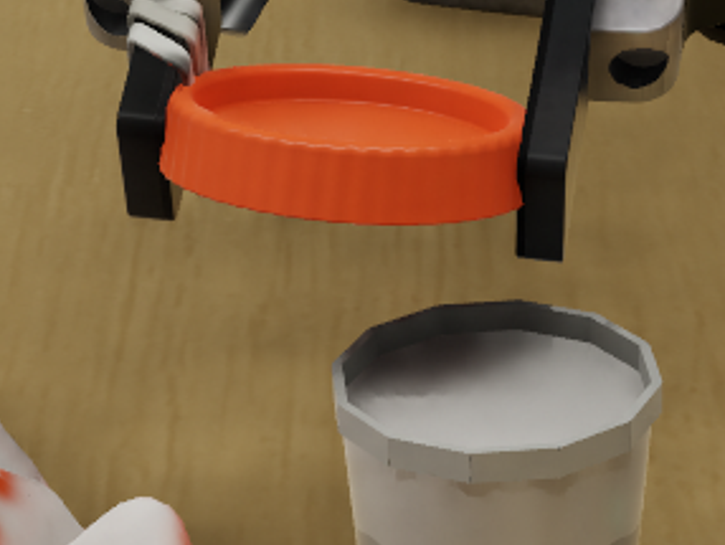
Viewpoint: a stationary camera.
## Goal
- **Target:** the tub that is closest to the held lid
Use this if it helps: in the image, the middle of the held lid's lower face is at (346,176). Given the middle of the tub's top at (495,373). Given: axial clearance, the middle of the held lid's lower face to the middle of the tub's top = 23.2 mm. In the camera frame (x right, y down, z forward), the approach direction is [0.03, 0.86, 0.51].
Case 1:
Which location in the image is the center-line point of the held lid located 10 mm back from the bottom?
(351,105)

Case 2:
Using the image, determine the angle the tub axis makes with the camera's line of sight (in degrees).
62.5°

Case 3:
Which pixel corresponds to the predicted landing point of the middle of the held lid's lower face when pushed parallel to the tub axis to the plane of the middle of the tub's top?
(352,328)

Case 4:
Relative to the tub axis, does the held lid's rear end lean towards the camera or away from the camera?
away

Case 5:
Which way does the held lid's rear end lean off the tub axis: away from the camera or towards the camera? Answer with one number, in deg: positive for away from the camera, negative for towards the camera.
10.2

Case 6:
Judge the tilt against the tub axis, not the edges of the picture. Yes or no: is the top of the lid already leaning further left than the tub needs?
no

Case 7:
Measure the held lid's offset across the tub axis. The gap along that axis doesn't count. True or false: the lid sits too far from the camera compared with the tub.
True

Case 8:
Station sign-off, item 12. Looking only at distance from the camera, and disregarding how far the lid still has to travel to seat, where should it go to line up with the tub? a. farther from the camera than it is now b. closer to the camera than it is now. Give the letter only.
b
